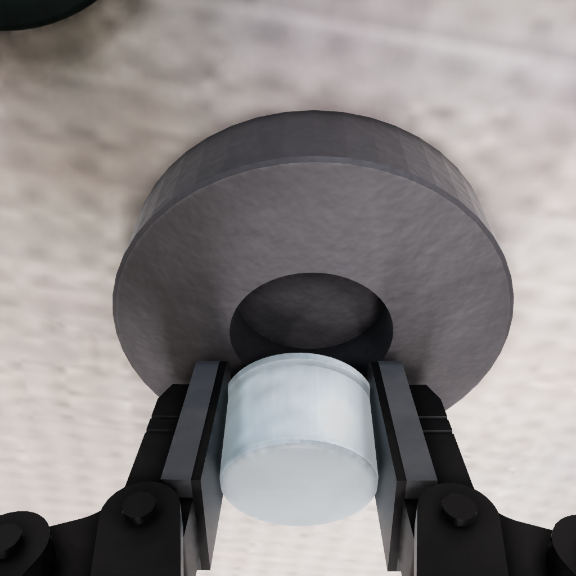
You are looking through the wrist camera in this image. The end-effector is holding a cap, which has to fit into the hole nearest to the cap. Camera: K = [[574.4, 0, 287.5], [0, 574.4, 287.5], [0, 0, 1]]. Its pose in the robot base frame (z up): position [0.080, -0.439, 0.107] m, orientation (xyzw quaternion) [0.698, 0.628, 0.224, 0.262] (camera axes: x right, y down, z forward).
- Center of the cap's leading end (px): (298, 402)
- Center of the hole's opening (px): (311, 336)
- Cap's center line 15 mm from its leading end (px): (298, 460)
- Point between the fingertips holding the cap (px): (298, 411)
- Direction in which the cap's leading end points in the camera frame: [0.02, -0.65, 0.76]
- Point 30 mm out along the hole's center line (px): (313, 457)

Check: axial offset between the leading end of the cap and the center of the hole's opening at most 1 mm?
No
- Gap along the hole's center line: 5 mm
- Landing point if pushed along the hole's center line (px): (298, 387)

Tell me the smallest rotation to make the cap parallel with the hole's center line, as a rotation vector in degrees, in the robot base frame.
[0, 0, 0]

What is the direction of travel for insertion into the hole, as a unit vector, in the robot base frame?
[0.00, 0.00, -1.00]

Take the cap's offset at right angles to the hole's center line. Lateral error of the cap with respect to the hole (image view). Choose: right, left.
Left

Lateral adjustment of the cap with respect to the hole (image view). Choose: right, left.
Right

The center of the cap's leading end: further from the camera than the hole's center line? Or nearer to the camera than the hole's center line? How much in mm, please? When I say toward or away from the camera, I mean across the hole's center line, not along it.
17 mm further

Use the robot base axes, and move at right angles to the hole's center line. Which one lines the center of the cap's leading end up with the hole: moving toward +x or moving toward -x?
-x
